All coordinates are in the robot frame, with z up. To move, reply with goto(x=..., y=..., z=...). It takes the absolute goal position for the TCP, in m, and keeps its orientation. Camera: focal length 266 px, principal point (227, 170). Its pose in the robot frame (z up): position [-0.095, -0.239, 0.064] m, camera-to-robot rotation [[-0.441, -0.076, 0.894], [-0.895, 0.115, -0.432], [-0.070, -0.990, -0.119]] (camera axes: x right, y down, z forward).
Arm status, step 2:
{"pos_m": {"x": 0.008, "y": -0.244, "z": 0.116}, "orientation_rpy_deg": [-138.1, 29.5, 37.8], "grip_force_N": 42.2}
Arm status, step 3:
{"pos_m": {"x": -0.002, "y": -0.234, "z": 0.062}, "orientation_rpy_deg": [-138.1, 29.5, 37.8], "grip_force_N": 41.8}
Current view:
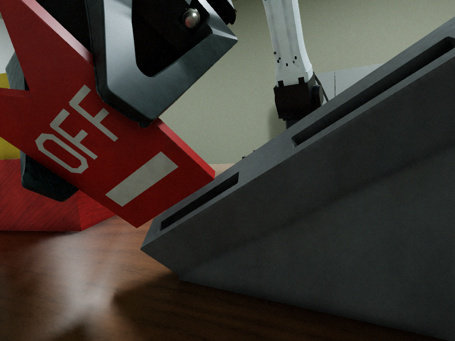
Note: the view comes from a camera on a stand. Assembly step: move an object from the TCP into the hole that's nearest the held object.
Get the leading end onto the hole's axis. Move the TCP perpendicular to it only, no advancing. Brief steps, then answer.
Now at {"x": -0.002, "y": -0.234, "z": 0.062}
Move by {"x": -0.003, "y": -0.003, "z": 0.003}
x: -0.002 - 0.003 = -0.005
y: -0.234 - 0.003 = -0.237
z: 0.062 + 0.003 = 0.065
Answer: goto(x=-0.005, y=-0.237, z=0.065)
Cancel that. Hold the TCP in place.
goto(x=-0.002, y=-0.234, z=0.062)
